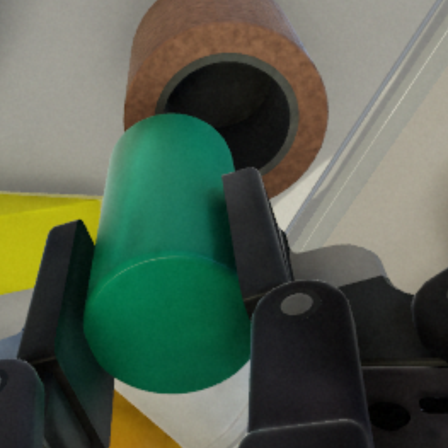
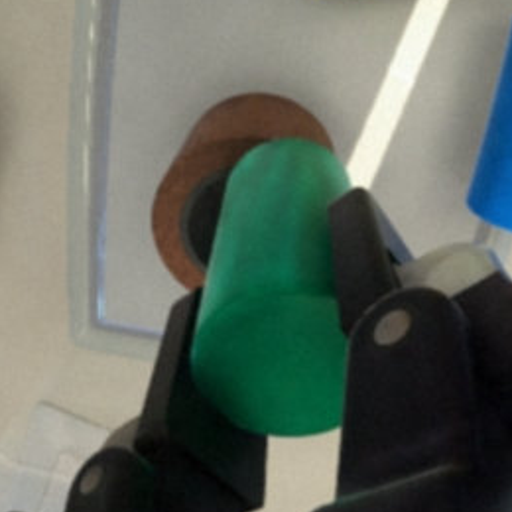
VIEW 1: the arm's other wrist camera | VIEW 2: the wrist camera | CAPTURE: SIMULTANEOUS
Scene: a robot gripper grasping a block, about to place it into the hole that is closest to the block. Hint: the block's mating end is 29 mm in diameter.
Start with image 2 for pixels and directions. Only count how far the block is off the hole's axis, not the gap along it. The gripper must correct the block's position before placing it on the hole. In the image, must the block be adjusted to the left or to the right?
To the left
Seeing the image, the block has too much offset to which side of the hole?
The right
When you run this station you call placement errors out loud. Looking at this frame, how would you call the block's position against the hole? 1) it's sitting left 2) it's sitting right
2
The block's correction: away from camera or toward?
Away from the camera.
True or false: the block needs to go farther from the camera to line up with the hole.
True
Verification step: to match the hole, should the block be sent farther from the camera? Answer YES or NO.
YES
